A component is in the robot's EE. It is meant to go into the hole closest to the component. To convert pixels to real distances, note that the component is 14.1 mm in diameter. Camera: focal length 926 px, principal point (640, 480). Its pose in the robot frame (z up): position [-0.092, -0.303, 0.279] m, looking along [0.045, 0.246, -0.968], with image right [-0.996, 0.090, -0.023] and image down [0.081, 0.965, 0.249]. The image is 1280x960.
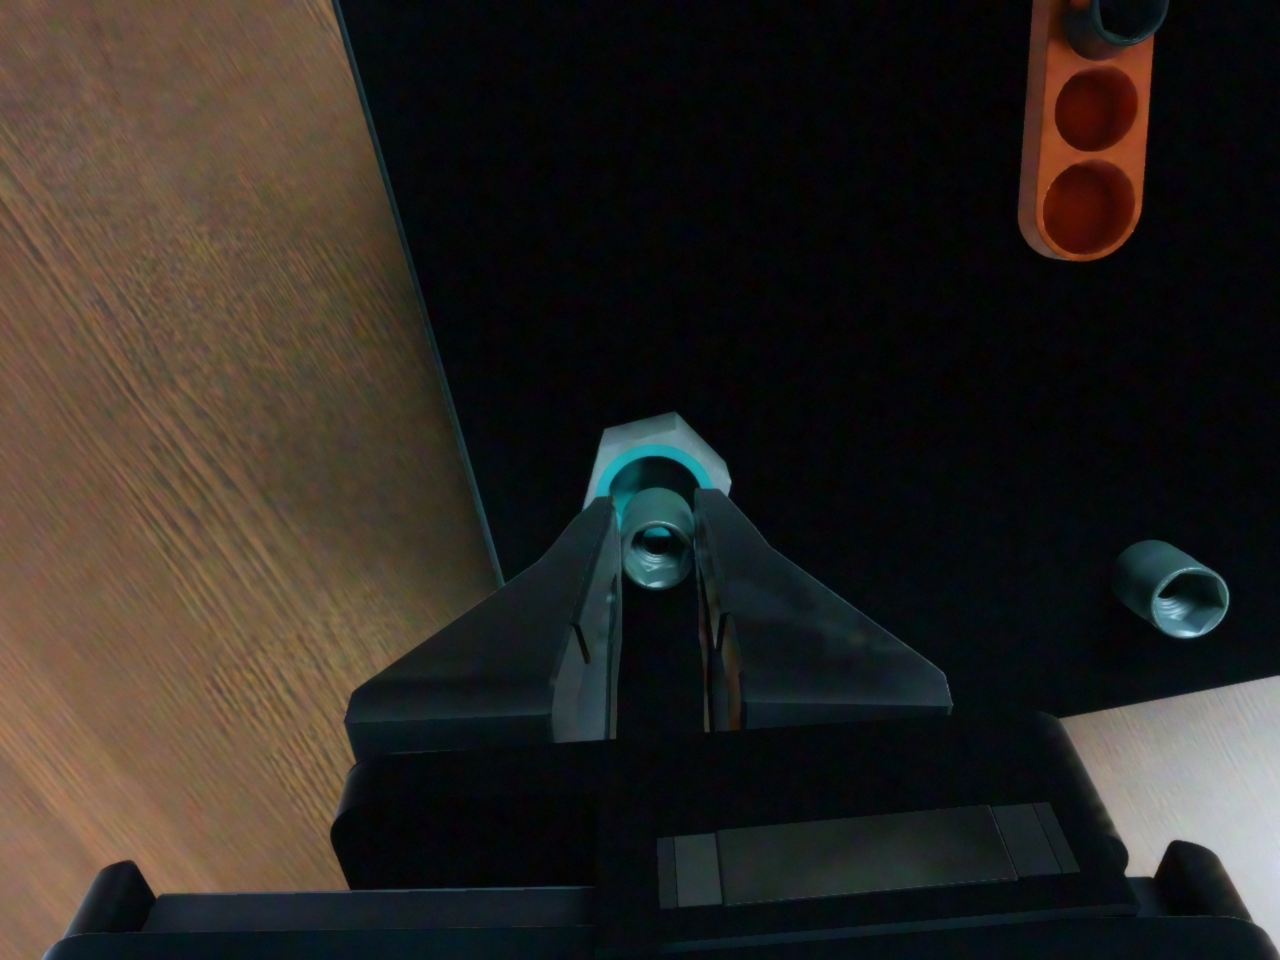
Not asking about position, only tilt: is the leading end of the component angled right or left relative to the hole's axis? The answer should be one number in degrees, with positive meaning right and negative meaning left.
-1
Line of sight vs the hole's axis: 16°
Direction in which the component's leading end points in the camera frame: [0.02, -0.29, 0.96]
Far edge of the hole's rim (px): (653, 549)
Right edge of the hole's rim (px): (703, 504)
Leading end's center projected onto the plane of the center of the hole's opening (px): (656, 518)
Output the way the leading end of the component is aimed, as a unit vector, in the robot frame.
[0.00, -0.05, -1.00]
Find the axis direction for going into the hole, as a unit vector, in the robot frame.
[0.00, 0.00, -1.00]
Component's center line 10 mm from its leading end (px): (657, 538)
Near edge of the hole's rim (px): (655, 455)
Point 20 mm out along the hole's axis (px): (653, 534)
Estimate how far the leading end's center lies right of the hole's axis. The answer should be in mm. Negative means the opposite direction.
0.5
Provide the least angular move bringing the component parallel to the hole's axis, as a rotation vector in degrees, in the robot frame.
[3, 0, 0]
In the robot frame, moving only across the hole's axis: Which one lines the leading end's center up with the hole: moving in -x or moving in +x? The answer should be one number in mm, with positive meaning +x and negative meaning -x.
0.1
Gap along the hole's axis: 1.4 mm
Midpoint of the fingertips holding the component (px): (657, 525)
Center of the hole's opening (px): (654, 503)
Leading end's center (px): (656, 520)
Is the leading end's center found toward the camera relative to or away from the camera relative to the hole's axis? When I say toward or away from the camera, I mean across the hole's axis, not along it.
Away
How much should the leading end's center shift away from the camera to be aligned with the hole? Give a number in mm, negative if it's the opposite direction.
-3.2
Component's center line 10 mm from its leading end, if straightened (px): (656, 536)
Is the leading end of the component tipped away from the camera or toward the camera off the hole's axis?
Toward
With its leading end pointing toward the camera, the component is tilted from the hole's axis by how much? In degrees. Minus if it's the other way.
3
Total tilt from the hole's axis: 3°
